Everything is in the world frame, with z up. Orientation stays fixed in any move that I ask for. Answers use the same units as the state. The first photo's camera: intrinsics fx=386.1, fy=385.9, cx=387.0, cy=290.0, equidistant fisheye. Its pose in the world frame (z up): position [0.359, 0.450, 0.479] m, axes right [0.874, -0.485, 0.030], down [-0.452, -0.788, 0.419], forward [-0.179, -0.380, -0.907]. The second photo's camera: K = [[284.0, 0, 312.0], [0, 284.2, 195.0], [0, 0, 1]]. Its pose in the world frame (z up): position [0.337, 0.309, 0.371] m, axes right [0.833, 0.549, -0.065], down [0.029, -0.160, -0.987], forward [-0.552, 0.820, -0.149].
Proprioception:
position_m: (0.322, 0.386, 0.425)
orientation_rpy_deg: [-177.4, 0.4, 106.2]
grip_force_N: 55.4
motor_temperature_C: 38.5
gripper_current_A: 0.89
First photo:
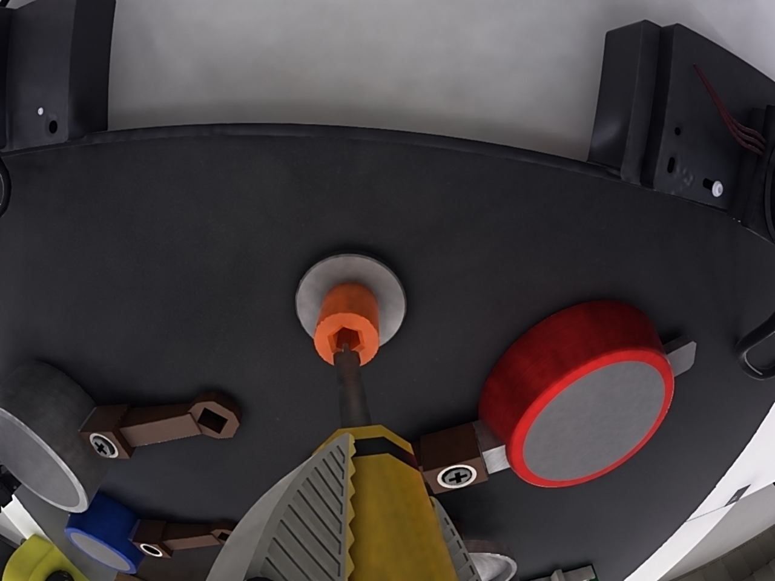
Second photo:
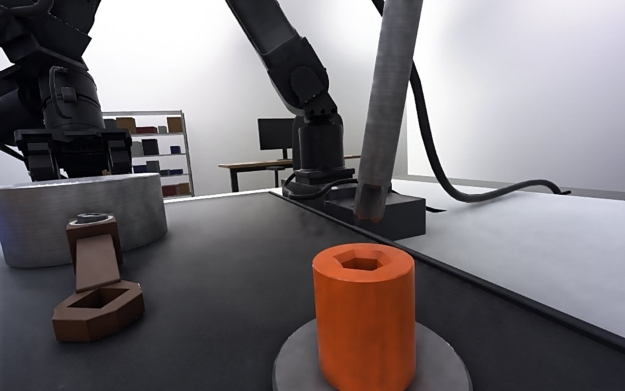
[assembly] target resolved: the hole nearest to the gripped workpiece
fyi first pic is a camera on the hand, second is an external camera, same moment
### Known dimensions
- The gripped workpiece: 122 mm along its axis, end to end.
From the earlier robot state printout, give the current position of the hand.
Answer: (0.322, 0.386, 0.425)

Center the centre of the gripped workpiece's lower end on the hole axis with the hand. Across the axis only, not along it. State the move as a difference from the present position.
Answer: (-0.002, -0.002, 0.000)
